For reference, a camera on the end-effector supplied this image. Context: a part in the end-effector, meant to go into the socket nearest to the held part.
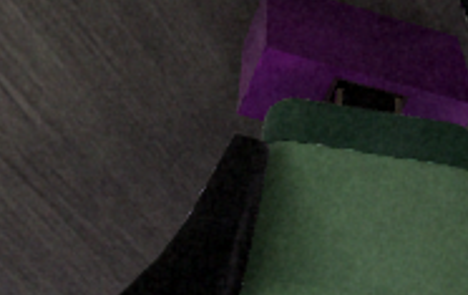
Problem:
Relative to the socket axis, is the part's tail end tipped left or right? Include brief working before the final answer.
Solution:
Leading end at (366, 102)
30 mm back along its center line: (362, 209)
If it were straight, that would be at (381, 211)
The difference has a component of 18.5 px left
At about 5.44 px/mm, that's 18.5 / 5.44 = 3.4 mm
Its tail end leans asin(3.4 / 30) = 7° that way, so its leading end points right
So: left

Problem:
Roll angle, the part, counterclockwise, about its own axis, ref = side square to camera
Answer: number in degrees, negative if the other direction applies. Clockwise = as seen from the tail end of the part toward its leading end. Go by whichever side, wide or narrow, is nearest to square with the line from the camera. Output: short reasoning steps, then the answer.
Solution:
Across its leading end, its midline runs from (334, 97) to (398, 107)
Square to the camera, that would run from (334, 100) to (399, 103)
So it's rolled about 8° clockwise
So: -8

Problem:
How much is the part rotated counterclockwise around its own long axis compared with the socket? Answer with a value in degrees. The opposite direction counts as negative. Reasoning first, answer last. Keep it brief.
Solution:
Across its leading end, its midline runs from (334, 97) to (398, 107)
Matched to the socket, that would run from (336, 91) to (396, 112)
So it's rolled about 12° counterclockwise
So: 12

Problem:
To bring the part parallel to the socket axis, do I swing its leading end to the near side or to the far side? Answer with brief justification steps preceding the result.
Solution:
Leading end at (366, 102)
30 mm back along its center line: (362, 209)
If it were straight, that would be at (381, 211)
The difference has a component of 3.3 px to the near side
At about 3.78 px/mm, that's 3.3 / 3.78 = 0.9 mm
Its tail end leans asin(0.9 / 30) = 2° that way, so its leading end points to the far side
So: near side

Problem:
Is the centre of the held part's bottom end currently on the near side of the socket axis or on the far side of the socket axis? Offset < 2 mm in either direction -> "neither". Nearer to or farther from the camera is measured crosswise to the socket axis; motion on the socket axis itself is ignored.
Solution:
near side

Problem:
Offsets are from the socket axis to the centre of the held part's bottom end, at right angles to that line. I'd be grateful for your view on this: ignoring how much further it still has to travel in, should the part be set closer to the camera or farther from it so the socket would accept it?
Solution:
farther

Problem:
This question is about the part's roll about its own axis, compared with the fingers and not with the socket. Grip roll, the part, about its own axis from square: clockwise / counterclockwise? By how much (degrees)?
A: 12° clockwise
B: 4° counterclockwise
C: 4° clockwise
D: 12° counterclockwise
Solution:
D

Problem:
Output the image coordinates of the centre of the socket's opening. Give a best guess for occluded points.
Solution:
(364, 101)

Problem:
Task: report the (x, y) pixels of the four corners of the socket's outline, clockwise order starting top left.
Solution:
(338, 79), (403, 97), (389, 123), (325, 106)

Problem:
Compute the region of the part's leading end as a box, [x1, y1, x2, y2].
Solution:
[332, 85, 401, 118]

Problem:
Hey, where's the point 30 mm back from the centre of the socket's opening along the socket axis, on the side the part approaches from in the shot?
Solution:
(378, 204)

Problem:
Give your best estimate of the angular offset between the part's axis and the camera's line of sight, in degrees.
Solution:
40°

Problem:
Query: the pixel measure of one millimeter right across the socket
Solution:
4.3

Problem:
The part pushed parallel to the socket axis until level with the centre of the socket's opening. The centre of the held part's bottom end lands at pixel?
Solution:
(363, 82)
